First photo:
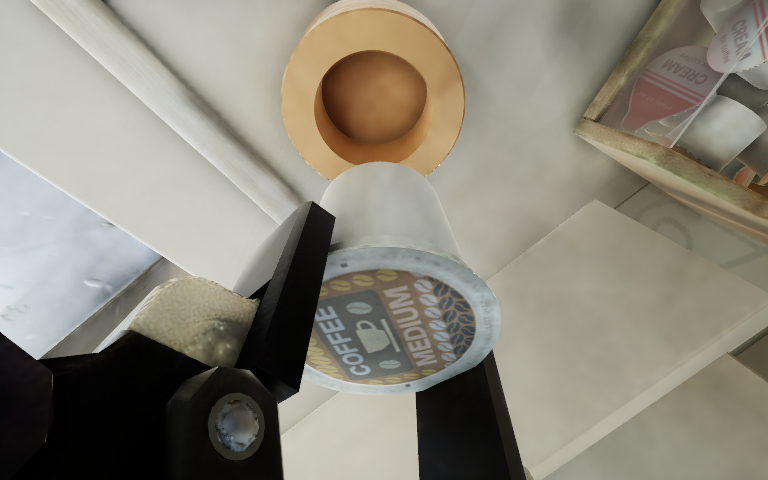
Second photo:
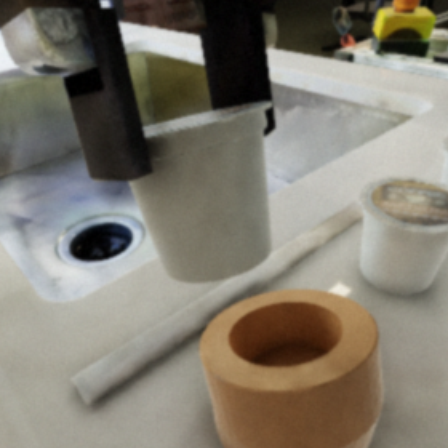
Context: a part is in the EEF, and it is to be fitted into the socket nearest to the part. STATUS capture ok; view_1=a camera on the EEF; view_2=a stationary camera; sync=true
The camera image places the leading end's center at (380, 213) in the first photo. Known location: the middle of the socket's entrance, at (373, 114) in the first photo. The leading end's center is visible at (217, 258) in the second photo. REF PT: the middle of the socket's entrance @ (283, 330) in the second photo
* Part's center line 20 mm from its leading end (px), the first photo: (380, 257)
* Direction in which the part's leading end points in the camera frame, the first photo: [-0.02, -0.64, 0.77]
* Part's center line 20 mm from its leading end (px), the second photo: (204, 200)
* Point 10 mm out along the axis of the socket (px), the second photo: (279, 306)
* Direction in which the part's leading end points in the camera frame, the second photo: [0.22, 0.92, 0.34]
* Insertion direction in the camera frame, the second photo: [0.21, 0.92, 0.32]
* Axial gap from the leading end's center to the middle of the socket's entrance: 34 mm
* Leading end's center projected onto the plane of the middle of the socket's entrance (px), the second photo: (237, 344)
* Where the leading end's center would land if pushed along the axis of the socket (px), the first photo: (380, 161)
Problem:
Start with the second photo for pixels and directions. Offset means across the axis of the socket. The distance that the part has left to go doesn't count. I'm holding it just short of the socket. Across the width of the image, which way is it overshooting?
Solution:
To the left.
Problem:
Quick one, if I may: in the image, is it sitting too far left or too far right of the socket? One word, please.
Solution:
left
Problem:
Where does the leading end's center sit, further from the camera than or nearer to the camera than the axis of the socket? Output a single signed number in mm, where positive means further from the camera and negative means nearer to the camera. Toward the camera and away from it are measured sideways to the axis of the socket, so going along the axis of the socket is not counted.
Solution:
-4
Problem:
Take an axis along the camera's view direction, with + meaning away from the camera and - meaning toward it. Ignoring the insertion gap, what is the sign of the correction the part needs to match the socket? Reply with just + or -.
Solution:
+
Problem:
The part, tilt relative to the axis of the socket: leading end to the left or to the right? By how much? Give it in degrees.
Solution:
0 deg
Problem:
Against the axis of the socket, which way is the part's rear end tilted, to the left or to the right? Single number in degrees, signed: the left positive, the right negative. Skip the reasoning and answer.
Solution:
0
